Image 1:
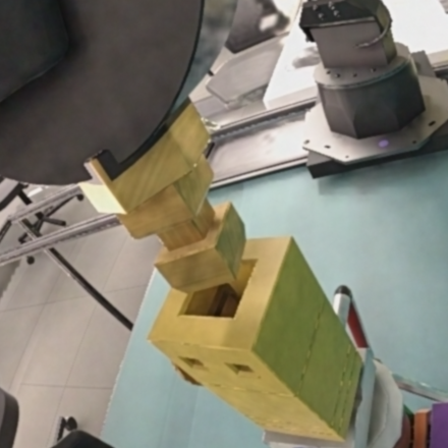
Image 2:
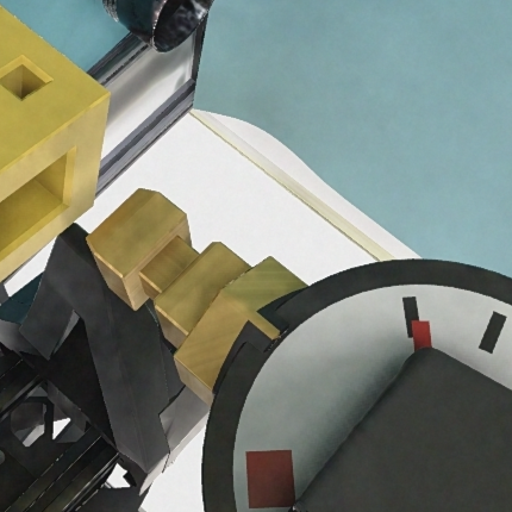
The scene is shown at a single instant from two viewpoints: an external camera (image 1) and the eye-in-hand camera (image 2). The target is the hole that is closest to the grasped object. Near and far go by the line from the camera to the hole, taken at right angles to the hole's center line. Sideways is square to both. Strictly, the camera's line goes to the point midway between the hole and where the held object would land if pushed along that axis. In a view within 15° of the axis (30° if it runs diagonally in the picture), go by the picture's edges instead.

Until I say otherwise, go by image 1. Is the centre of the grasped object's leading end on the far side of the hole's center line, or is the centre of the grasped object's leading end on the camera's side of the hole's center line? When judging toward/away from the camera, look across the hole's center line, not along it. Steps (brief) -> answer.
Image 1: leading end at (217, 267), hole at (217, 287)
Image 2: leading end at (118, 228), hole at (35, 206)
Let g be the gap along the axis, d the offset away from image 1's camera, and s the offset to the right in image 1
s ≈ 2.4 mm
In image 1 it looks 2.6 mm out along the axis: 0.77 g + 0.64 d - 0.01 s = 2.6
In image 2 it looks 10.3 mm out along the axis: 0.92 g - 0.35 d - 0.17 s = 10.3
Solving: g = 9.1 mm, d = -6.8 mm
=> Camera's side
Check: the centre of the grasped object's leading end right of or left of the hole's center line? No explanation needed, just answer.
Right
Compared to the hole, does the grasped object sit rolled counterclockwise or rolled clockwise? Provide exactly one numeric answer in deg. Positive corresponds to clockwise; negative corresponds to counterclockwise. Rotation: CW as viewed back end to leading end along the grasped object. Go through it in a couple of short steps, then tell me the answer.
Across its leading end, its midline runs from (191, 275) to (244, 259)
Matched to the hole, that would run from (194, 269) to (242, 265)
So it's rolled about 15° counterclockwise
=> -15
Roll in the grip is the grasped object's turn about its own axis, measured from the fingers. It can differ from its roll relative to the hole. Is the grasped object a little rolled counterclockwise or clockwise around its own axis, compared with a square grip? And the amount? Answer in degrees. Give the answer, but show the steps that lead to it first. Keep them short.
Across its leading end, its midline runs from (191, 275) to (244, 259)
Square in the fingers, that would run from (192, 272) to (243, 262)
So it's rolled about 8° counterclockwise
=> 8° counterclockwise
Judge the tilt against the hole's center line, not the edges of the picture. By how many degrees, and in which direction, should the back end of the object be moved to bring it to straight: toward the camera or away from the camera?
7°, toward the camera
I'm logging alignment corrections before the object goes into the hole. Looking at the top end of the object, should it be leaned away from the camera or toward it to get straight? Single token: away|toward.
toward
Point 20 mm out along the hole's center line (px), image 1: (160, 217)
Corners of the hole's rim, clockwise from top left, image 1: (204, 262), (255, 260), (232, 317), (180, 314)
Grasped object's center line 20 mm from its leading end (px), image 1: (153, 173)
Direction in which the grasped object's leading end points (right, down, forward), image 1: [0.35, 0.72, 0.59]
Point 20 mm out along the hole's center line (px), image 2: (147, 301)
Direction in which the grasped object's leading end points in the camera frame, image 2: [-0.73, -0.60, 0.33]
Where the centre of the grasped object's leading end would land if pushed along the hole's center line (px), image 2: (70, 188)
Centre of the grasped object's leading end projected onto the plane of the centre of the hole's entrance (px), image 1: (241, 297)
